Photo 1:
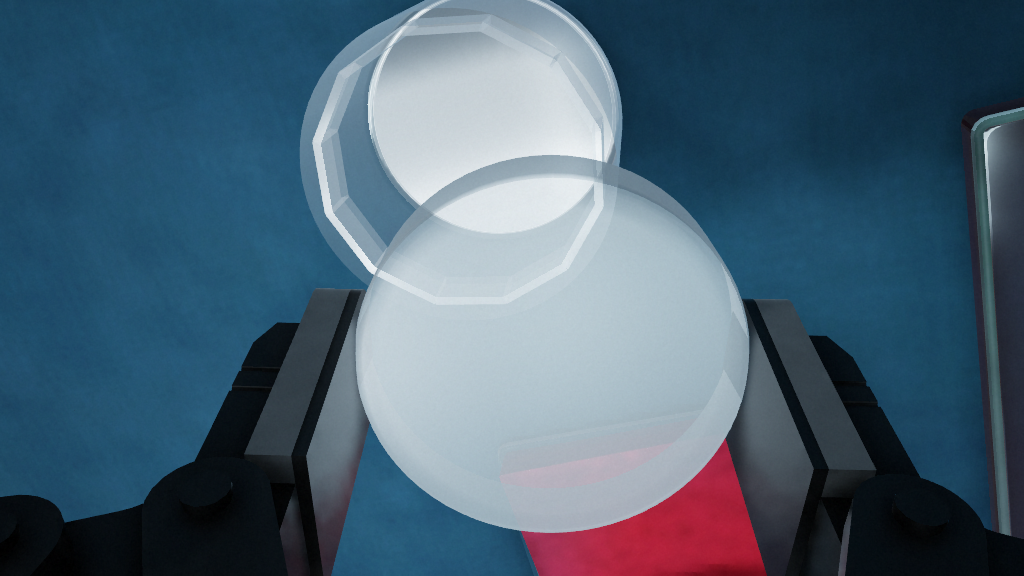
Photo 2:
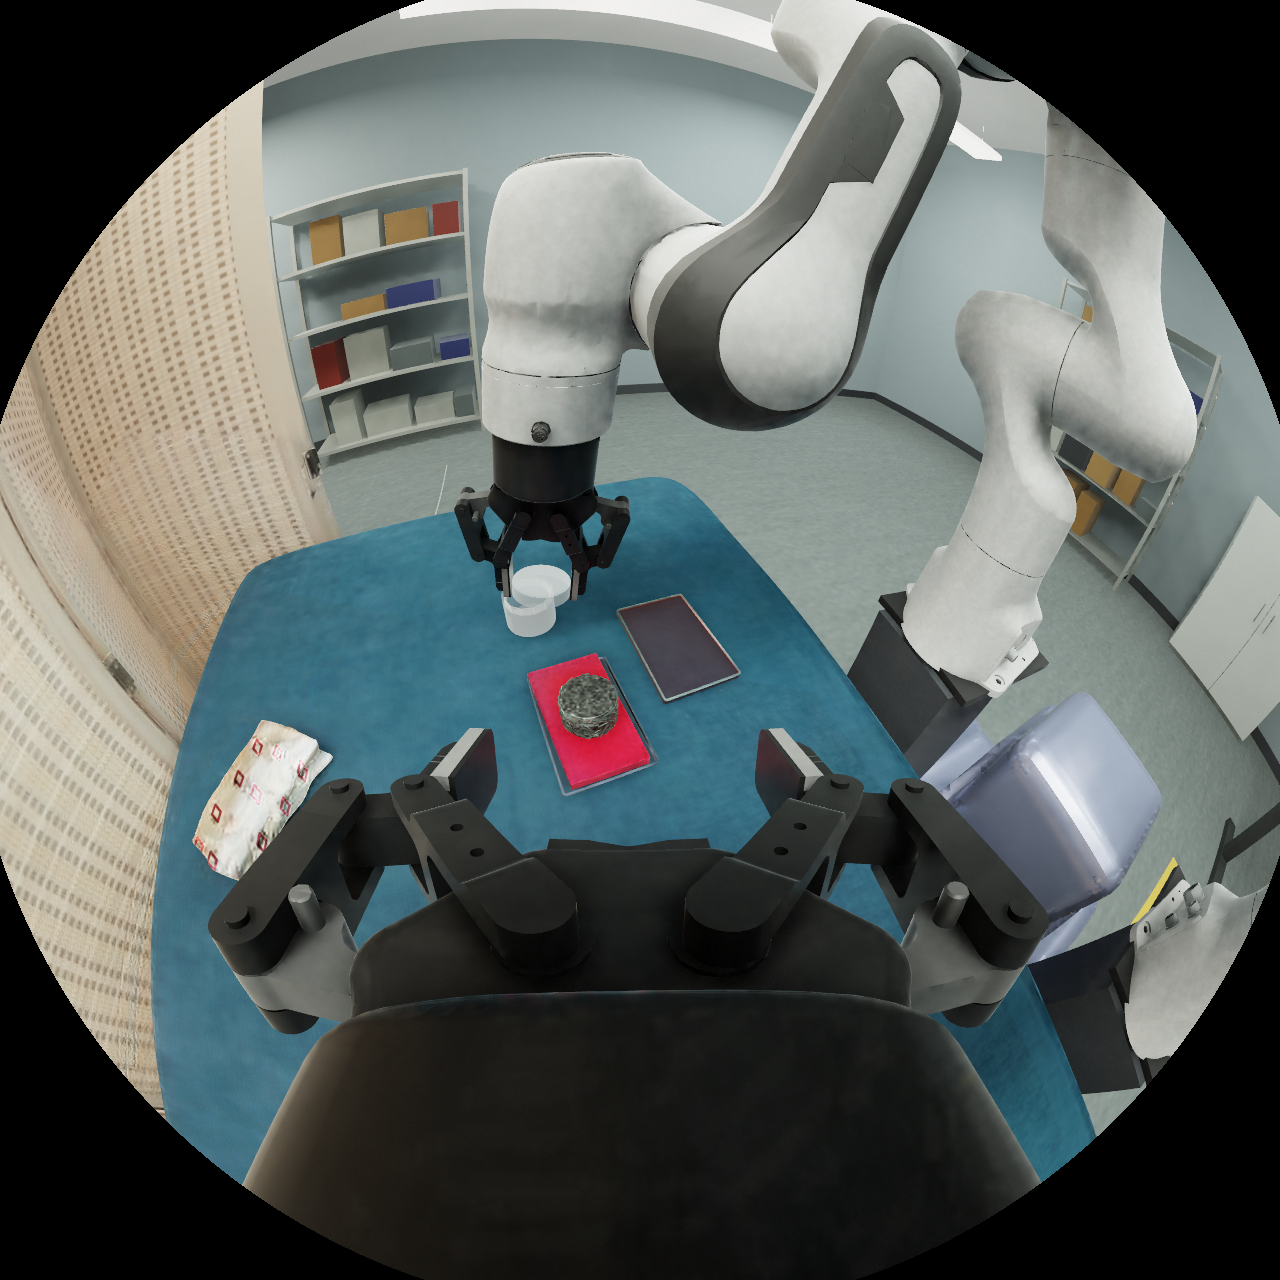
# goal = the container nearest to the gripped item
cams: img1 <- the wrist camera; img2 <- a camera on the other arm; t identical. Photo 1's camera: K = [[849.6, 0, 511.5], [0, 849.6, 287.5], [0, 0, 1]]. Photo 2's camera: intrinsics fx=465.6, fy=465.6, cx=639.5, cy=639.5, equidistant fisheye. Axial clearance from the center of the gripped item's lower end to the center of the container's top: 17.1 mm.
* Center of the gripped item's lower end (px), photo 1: (549, 334)
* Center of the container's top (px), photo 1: (457, 174)
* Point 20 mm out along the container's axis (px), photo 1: (429, 218)
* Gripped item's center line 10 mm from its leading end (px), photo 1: (550, 363)
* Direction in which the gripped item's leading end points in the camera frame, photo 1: [0.02, -0.35, 0.93]
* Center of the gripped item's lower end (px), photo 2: (541, 591)
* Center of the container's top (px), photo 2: (527, 593)
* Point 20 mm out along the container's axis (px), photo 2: (524, 577)
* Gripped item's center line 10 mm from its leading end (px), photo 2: (541, 582)
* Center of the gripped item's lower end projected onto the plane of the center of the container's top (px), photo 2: (543, 605)
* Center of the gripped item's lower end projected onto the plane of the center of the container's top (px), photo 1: (559, 286)

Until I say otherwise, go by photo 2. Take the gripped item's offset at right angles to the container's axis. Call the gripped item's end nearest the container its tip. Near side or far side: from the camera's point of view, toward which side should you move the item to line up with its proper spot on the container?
Far side

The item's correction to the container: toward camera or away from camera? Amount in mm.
Away from camera, 21.1 mm.

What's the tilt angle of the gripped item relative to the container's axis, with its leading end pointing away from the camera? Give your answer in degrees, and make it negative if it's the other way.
-3

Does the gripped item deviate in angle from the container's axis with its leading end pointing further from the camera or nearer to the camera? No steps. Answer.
Nearer

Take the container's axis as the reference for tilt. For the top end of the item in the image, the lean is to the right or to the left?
right

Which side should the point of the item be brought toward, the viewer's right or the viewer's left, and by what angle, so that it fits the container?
The viewer's right, 7°
